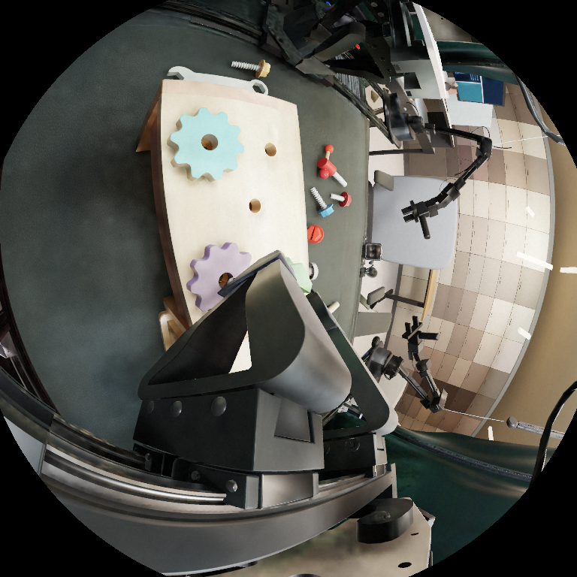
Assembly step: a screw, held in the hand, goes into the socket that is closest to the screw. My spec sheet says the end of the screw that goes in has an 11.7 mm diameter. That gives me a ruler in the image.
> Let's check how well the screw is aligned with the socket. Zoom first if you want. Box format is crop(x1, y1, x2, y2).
crop(170, 240, 270, 340)
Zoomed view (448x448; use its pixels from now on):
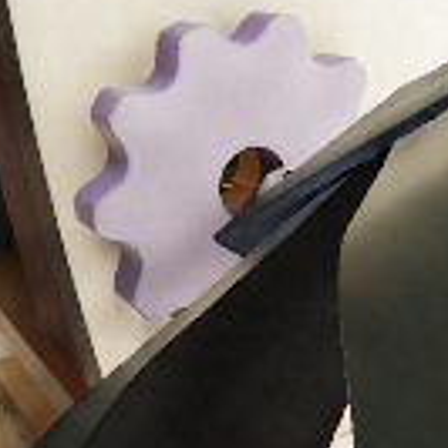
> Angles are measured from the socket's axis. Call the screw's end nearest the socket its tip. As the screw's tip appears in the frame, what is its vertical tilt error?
Tip tilted down
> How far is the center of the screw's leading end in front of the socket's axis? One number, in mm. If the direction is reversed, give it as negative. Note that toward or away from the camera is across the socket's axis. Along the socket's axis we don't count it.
-4.8
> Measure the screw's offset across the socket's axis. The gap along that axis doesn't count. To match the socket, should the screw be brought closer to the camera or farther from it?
Closer
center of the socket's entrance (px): [254, 184]
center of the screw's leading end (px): [281, 202]
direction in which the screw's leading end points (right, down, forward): [-0.72, -0.03, 0.69]
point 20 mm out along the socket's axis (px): [324, 213]
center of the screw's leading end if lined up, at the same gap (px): [259, 187]
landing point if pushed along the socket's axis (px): [275, 199]
